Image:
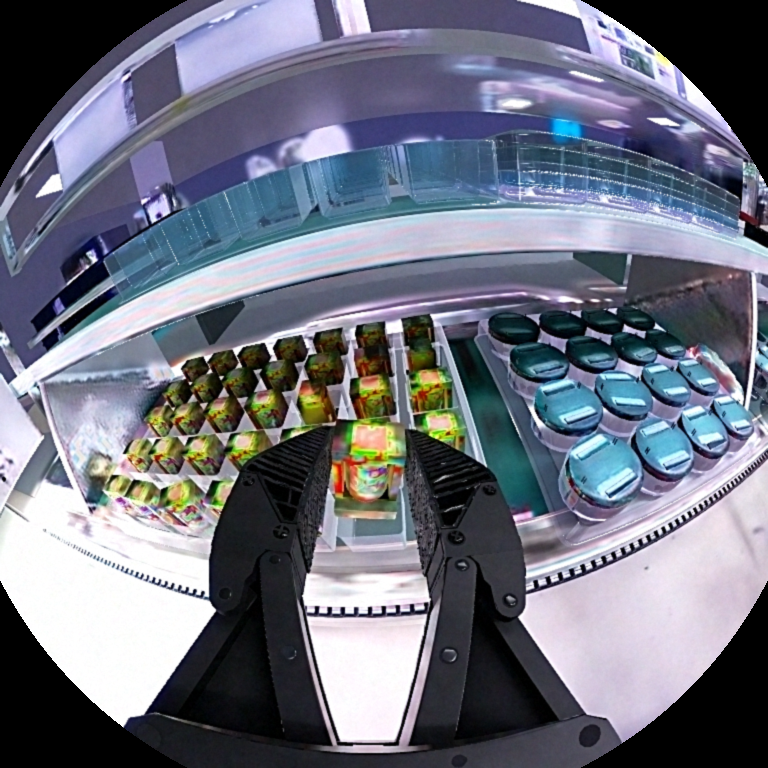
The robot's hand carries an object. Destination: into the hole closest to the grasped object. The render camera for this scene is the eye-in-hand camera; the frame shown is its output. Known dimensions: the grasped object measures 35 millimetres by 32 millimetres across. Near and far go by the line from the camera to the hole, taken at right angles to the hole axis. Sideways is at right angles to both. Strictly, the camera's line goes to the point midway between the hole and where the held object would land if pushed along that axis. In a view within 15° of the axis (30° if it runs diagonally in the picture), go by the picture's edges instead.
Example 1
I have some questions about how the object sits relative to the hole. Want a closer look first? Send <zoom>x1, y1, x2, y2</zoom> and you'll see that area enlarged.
<zoom>280, 400, 450, 570</zoom>
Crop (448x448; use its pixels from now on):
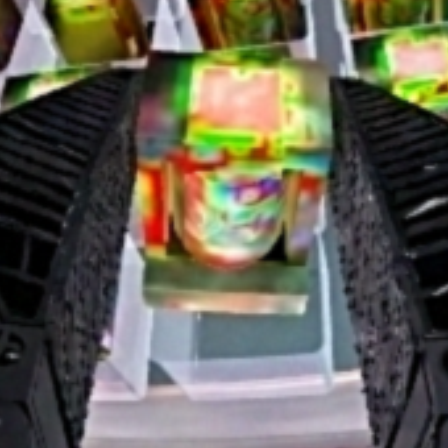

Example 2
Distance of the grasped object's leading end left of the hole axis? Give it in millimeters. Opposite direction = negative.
-1

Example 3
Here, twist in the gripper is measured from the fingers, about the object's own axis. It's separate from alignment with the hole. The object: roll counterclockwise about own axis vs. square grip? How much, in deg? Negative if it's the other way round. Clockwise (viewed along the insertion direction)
-0.5

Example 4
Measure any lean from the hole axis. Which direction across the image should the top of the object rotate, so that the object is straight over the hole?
Left

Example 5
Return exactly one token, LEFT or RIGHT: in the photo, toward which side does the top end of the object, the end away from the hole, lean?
RIGHT

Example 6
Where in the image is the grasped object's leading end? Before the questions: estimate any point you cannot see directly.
(225,250)

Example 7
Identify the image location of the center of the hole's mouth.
(235,280)

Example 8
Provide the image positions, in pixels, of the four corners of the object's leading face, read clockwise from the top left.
(171,189), (283,195), (285,315), (160,309)

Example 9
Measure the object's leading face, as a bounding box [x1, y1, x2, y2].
[160, 189, 285, 315]

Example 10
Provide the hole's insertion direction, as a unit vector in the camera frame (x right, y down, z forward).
[0.16, 0.77, 0.62]

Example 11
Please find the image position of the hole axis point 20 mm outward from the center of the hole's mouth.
(216,237)

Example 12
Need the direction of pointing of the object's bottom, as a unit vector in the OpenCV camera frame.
[-0.08, 0.78, 0.62]

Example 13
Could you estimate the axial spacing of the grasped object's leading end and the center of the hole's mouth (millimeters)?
13 mm

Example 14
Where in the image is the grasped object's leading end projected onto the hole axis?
(223,252)

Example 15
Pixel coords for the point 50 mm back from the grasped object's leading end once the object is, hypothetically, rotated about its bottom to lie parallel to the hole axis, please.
(164,105)

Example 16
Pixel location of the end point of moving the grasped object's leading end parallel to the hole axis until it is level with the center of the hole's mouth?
(237,277)

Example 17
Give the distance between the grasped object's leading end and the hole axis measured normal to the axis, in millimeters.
1 mm
